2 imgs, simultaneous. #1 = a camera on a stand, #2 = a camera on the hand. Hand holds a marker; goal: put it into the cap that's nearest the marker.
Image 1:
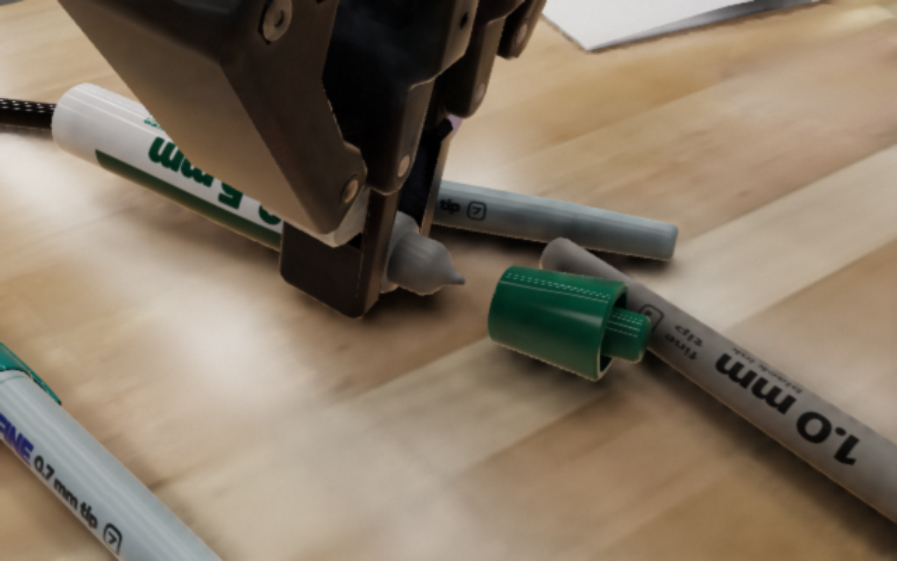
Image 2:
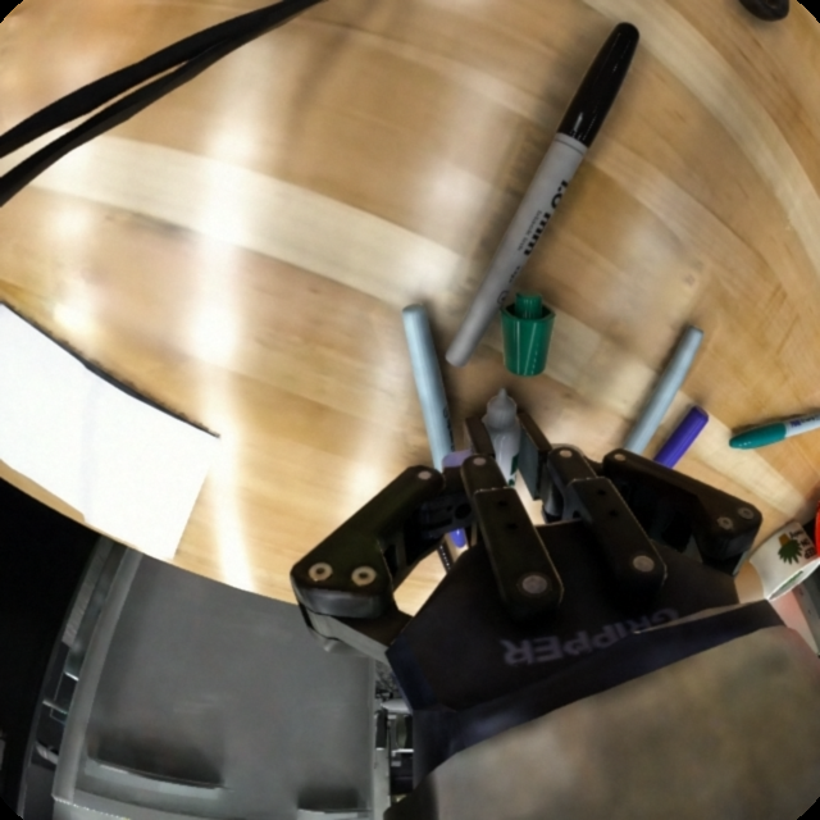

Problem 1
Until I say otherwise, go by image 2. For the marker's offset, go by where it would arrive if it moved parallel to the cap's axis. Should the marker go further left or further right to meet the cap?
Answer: right
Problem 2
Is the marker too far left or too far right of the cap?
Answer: left
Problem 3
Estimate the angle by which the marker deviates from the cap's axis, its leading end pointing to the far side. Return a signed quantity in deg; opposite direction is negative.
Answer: 8
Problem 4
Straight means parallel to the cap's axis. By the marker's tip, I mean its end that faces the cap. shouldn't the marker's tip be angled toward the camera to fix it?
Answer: yes
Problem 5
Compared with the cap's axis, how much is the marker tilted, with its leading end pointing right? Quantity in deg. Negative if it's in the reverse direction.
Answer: 0
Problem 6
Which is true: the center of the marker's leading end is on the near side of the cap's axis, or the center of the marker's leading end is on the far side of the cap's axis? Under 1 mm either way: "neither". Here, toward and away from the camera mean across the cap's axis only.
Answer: far side
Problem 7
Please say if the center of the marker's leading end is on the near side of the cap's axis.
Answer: no
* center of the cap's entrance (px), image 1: (504, 303)
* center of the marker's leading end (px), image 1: (465, 282)
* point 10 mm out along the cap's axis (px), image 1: (458, 289)
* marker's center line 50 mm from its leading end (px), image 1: (270, 198)
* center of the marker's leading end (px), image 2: (503, 387)
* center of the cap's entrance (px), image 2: (524, 365)
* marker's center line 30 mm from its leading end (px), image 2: (498, 450)
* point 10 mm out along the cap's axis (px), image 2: (522, 387)
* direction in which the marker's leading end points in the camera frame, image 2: [-0.05, -0.87, -0.49]
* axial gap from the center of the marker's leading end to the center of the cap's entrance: 11.8 mm
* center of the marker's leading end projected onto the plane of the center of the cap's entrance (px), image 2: (504, 361)
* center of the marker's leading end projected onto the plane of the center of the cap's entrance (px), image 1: (517, 297)
